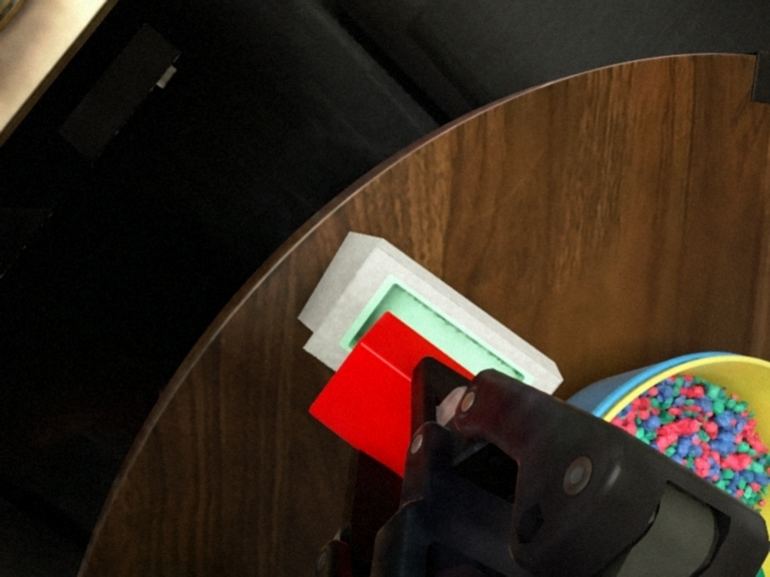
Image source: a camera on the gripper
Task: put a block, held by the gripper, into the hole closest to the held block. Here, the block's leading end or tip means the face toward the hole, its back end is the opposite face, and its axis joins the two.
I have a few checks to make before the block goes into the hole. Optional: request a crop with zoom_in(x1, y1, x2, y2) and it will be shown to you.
zoom_in(170, 170, 540, 540)
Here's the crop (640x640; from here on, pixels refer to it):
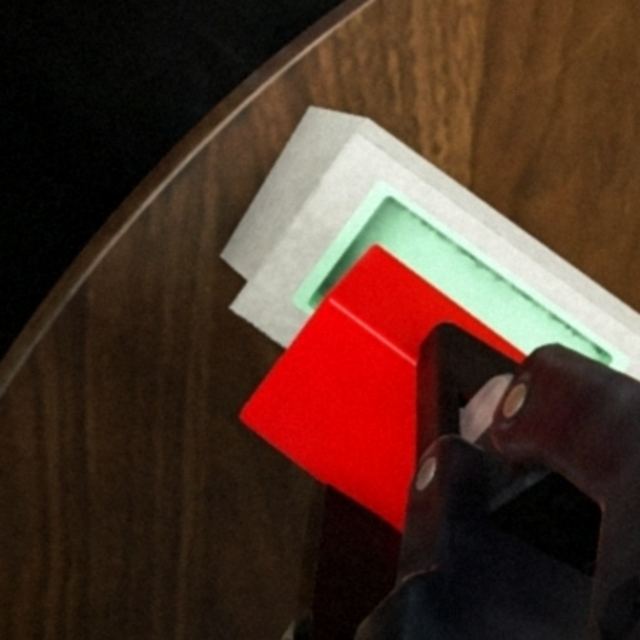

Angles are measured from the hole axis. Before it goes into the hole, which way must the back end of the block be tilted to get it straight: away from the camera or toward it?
The back end must be tilted 6° toward the camera.

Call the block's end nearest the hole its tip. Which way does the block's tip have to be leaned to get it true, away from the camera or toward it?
Away

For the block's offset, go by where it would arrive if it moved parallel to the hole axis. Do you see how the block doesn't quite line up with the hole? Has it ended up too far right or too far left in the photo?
It's ended up too far right.

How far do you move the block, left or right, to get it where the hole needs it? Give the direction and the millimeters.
1.9 mm left

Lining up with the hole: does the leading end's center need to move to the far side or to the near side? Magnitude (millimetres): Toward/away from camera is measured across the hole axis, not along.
Far side, 0.3 mm

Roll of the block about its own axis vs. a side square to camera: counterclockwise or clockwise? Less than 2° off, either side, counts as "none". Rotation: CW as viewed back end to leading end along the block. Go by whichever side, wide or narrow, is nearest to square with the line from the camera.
Clockwise

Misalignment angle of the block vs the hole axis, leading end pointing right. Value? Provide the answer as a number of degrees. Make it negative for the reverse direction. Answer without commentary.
9

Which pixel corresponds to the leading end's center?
(462, 395)

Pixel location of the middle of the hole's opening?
(459, 330)

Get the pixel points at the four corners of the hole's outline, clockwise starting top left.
(386, 192), (615, 357), (529, 464), (305, 303)

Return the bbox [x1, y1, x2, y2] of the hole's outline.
[305, 192, 615, 464]

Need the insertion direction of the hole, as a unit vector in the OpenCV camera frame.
[0.11, -0.17, 0.98]

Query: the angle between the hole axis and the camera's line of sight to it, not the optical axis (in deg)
16°

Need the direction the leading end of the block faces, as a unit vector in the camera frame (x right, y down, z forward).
[0.27, -0.26, 0.93]

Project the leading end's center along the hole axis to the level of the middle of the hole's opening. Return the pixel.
(467, 329)

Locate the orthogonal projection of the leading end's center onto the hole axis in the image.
(451, 395)
